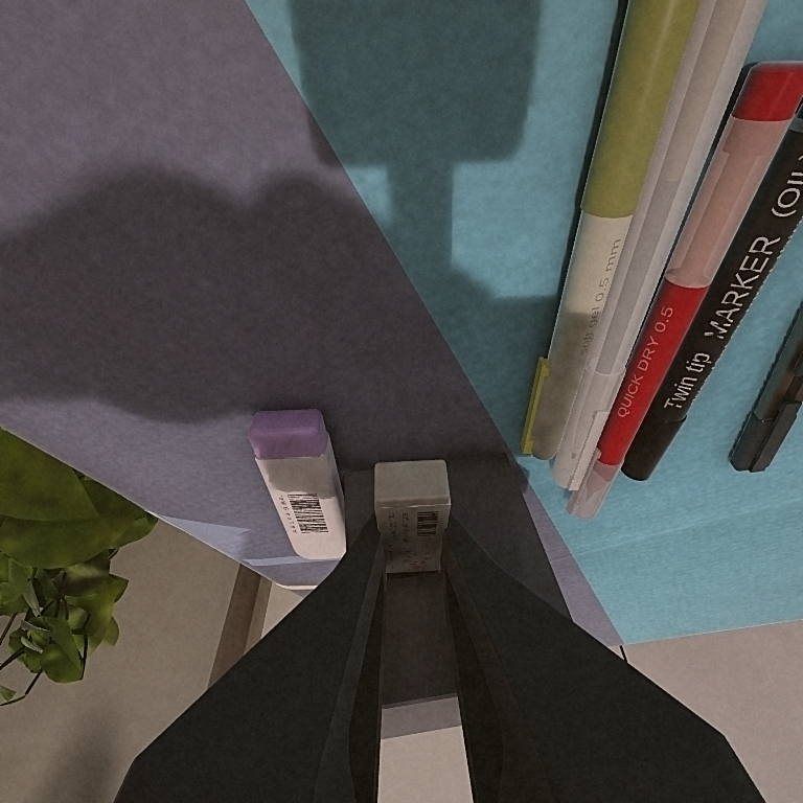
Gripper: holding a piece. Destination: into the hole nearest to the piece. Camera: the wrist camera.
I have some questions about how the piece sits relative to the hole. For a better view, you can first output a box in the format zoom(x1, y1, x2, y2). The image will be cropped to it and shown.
zoom(270, 410, 530, 670)
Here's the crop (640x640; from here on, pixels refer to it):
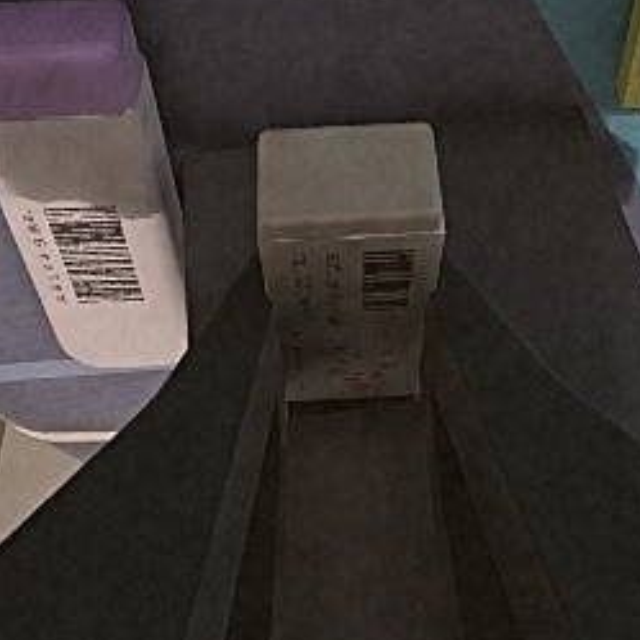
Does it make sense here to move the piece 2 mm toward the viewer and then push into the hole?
Not yet. That move goes the wrong way. Tilt the piece's back end 8° away from the viewer, pivoting on its leading end. Roll it 5° anticlockwise, as seen from its back end. Move the piece 2 mm away from the viewer. Then slide it straight in.
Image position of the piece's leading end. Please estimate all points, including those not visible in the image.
(348,361)
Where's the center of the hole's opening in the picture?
(354,357)
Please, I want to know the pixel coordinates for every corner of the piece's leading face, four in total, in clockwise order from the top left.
(285,327), (407,320), (414,396), (287,403)
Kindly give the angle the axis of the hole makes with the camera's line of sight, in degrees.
25°
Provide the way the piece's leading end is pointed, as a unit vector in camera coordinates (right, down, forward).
[0.02, 0.62, 0.79]
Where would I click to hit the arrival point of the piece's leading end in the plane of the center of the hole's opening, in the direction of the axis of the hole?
(349,373)
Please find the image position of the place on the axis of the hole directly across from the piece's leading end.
(353,345)
